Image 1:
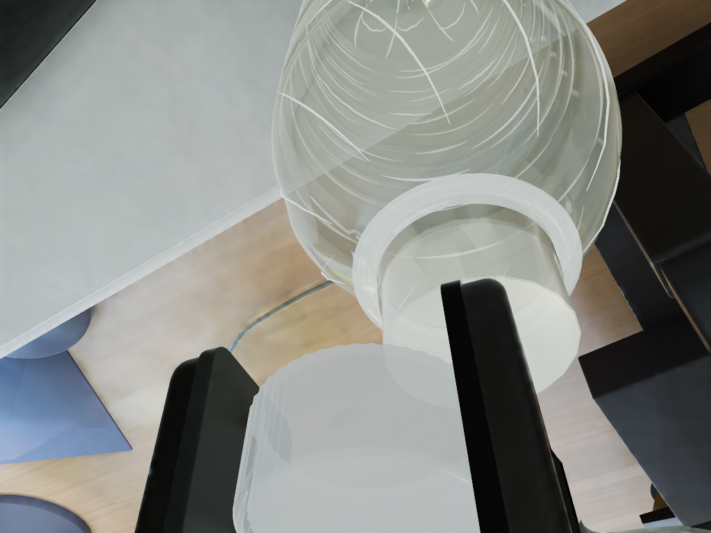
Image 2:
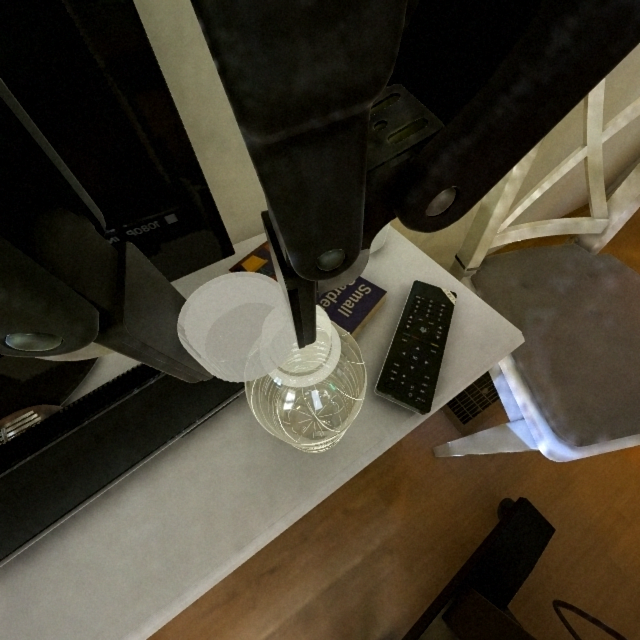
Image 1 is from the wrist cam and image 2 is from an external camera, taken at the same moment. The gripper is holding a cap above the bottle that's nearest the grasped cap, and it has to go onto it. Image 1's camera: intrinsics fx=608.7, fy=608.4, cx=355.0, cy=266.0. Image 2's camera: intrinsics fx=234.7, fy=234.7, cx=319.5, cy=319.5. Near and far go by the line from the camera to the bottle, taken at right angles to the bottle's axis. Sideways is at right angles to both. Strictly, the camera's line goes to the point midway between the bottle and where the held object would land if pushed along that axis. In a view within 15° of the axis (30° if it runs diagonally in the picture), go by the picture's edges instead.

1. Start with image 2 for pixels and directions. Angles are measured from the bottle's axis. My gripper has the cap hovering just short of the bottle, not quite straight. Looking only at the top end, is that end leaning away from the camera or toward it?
Away from the camera.
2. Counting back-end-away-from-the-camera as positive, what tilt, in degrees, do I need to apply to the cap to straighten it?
-2 degrees
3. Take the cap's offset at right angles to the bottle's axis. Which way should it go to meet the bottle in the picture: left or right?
Right
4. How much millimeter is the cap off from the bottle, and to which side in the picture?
15 mm to the left
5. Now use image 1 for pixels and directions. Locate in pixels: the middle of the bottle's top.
[480, 350]
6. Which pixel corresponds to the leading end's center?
[369, 428]
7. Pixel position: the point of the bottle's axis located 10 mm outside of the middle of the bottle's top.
[494, 417]
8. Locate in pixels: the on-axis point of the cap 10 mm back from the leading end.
[369, 503]
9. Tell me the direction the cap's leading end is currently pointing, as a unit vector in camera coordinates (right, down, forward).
[0.02, -0.61, 0.80]
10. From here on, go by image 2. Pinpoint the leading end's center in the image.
[248, 335]
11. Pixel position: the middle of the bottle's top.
[296, 328]
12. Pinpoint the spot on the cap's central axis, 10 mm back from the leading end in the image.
[237, 317]
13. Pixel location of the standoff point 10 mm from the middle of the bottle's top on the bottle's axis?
[293, 312]
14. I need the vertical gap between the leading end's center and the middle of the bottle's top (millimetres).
7 mm
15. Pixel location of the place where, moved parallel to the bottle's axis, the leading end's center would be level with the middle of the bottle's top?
[253, 345]
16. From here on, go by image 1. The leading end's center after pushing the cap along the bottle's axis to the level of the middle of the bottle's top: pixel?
[368, 384]
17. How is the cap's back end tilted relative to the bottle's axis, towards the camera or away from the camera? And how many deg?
Towards, 2°
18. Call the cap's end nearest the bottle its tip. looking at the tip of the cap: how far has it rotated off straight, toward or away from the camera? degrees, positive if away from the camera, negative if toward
+2°
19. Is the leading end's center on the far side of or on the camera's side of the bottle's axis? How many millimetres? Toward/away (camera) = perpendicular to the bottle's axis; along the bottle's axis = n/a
Far side, 5 mm
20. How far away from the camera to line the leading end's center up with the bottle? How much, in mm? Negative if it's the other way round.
-5
